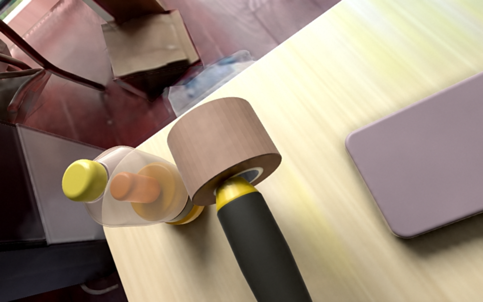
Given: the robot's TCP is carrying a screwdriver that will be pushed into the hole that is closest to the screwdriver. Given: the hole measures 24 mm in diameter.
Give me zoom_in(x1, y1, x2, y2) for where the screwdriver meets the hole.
zoom_in(120, 82, 340, 302)
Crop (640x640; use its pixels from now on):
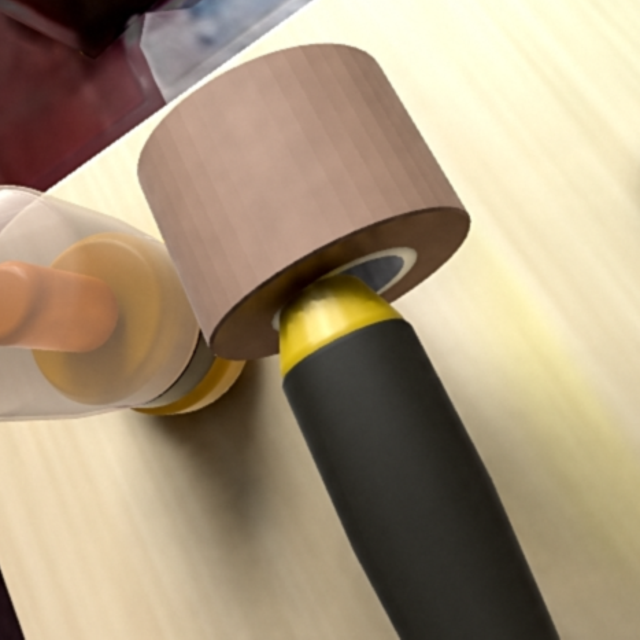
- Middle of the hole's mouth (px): (345, 291)
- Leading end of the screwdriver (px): (314, 288)
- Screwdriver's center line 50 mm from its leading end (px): (458, 588)
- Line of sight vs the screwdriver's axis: 73°
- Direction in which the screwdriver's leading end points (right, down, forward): [-0.43, -0.82, 0.36]

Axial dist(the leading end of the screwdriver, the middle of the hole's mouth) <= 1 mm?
Yes
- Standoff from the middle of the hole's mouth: 0.6 mm
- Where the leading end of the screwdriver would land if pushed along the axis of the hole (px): (313, 285)

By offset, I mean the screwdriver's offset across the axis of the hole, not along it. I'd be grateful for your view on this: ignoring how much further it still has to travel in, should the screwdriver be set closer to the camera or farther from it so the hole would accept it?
farther

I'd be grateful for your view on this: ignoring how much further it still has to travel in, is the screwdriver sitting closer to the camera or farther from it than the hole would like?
closer

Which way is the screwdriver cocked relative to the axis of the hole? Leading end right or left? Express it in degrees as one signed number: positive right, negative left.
1
